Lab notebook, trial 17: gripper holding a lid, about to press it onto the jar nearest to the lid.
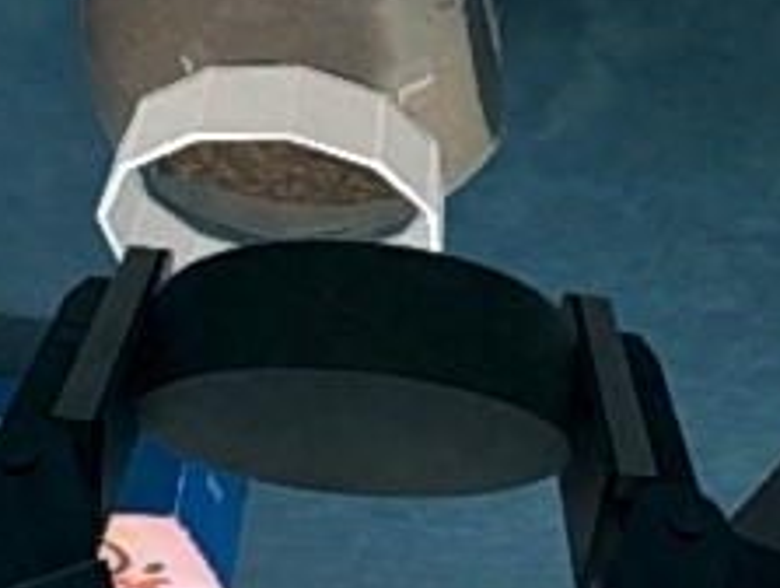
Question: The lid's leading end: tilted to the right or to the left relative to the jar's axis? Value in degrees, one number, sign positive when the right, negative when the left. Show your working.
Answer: Leading end at x=364, y=327
10 mm back along its center line: x=357, y=393
If it were straight, that would be at x=358, y=390
The difference has a component of 0.2 px to the left
At about 6.57 px/mm, that's 0.2 / 6.57 = 0.0 mm
Its tail end leans asin(0.0 / 10) = 0° that way
Answer: 0

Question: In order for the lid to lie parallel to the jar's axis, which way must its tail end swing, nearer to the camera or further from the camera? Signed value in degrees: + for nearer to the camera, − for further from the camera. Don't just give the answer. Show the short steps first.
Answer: If it were straight, the lid would be seen about 62° from end-on
It's seen about 70° from end-on
Its tail end leans 70 - 62 = 8° further from the camera, so its leading end points nearer to the camera
Answer: 8
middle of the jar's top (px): x=271, y=239

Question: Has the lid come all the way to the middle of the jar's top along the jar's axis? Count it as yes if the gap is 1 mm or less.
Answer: no
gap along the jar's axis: 13.9 mm
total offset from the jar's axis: 17.0 mm
